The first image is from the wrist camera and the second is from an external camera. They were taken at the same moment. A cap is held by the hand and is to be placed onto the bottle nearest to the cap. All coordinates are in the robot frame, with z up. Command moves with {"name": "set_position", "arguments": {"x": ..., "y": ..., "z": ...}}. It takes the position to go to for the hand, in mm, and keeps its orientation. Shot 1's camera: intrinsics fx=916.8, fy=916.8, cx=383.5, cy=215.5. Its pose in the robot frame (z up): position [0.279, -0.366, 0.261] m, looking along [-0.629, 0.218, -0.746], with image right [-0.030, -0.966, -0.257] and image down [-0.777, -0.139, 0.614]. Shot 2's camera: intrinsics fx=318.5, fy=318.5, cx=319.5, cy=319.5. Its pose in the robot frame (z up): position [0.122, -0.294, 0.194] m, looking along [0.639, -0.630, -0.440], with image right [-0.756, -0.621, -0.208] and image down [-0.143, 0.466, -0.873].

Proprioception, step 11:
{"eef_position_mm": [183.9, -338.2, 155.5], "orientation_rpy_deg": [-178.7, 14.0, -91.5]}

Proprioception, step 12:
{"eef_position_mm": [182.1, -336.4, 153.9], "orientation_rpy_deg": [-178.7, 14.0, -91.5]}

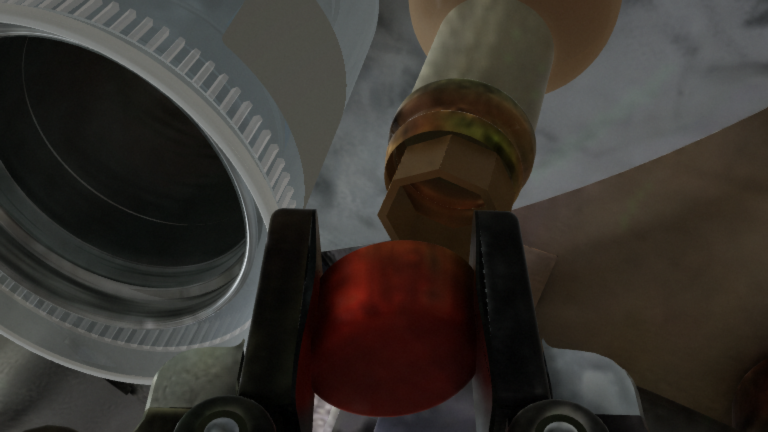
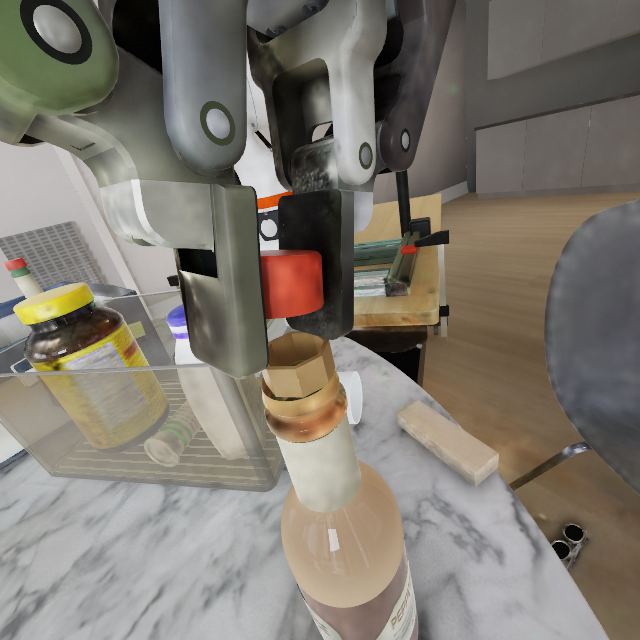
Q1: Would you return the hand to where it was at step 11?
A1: {"name": "set_position", "arguments": {"x": 183.9, "y": -338.2, "z": 155.5}}
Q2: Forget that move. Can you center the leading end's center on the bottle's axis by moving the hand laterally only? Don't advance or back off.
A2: {"name": "set_position", "arguments": {"x": 185.2, "y": -340.1, "z": 153.9}}
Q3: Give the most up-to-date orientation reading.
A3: [-178.7, 14.0, -91.5]
